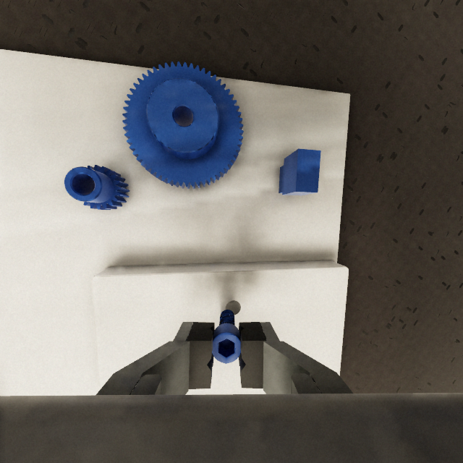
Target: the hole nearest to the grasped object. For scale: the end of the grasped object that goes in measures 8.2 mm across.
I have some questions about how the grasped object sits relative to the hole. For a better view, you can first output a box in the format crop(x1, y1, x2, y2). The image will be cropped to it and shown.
crop(190, 280, 290, 380)
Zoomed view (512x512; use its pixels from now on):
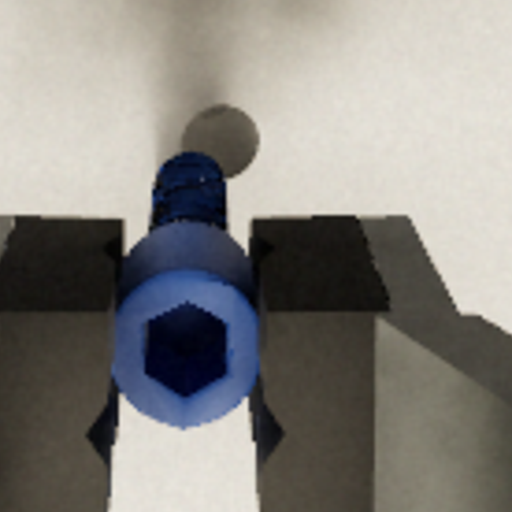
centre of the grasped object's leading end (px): (189, 186)
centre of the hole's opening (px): (220, 143)
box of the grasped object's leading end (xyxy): [152, 148, 226, 223]
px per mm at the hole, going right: 8.7
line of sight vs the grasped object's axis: 24°
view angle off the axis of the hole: 31°
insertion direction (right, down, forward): [-0.14, -0.10, 0.98]
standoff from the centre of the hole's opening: 2 mm
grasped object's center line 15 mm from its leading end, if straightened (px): (208, 278)
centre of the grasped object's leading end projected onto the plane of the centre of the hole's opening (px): (187, 175)
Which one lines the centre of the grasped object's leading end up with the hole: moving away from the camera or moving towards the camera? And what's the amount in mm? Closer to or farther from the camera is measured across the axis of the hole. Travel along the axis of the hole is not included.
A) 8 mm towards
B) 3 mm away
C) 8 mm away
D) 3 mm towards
D
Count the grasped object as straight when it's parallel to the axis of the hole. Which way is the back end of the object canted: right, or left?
It's canted left.
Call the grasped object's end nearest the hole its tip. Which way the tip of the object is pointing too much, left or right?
It points too much to the right.
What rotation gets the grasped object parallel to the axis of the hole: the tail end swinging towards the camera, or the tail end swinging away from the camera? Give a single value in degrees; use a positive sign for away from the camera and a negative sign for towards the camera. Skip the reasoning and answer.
9
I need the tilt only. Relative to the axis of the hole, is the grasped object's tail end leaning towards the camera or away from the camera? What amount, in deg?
9° towards
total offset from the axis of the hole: 5 mm
